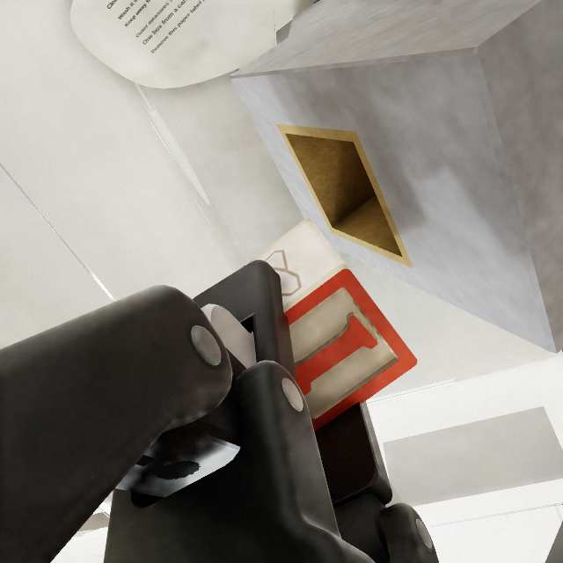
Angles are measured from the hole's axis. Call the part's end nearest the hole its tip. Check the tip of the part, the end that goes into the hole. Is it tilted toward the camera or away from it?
Toward the camera
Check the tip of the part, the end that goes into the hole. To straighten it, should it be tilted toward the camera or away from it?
Away from it
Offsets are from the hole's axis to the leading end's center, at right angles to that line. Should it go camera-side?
No.
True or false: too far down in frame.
True
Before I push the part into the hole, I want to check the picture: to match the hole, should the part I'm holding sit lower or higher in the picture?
higher
